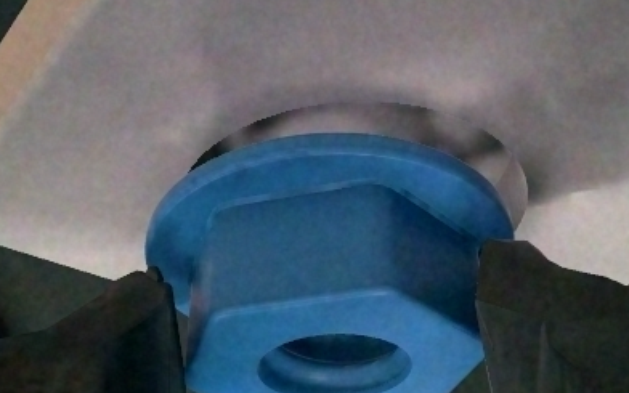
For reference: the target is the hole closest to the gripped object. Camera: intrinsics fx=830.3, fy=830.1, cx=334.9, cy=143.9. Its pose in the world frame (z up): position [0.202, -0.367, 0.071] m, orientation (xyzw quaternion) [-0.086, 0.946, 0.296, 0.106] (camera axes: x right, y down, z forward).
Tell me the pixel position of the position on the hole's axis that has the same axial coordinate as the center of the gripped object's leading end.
(355, 261)
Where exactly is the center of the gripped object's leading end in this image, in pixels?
(330, 246)
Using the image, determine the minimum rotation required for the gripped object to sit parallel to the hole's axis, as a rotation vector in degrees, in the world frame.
[-1, 0, 0]
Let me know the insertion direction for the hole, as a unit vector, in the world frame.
[0.30, -0.27, -0.91]
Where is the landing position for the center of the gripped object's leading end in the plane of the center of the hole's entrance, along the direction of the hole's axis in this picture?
(328, 201)
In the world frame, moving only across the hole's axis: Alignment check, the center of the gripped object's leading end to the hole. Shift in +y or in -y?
+y
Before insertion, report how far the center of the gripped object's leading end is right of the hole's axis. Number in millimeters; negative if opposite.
-2.3
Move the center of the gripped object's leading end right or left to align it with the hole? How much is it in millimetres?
right, 2.3 mm
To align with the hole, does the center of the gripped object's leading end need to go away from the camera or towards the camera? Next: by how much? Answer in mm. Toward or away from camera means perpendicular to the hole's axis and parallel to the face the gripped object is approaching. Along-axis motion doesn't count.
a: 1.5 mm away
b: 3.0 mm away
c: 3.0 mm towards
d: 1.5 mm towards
b
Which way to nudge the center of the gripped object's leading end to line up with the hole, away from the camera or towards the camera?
away
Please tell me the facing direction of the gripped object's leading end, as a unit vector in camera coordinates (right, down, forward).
[-0.03, -0.77, 0.64]
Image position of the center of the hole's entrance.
(352, 216)
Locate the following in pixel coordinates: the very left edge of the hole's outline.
(179, 225)
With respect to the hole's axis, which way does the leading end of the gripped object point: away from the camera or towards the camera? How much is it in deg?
away, 1°
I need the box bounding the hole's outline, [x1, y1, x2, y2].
[176, 101, 527, 300]
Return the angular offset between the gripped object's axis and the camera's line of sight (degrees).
57°
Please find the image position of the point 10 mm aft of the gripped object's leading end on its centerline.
(333, 342)
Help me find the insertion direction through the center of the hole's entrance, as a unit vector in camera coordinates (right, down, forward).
[-0.04, -0.78, 0.63]
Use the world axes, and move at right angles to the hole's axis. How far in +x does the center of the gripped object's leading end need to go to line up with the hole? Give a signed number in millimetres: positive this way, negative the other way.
-2.4
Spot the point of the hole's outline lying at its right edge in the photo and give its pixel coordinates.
(525, 208)
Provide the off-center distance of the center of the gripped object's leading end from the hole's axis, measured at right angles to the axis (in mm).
3.8 mm
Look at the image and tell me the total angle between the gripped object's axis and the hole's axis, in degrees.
1°
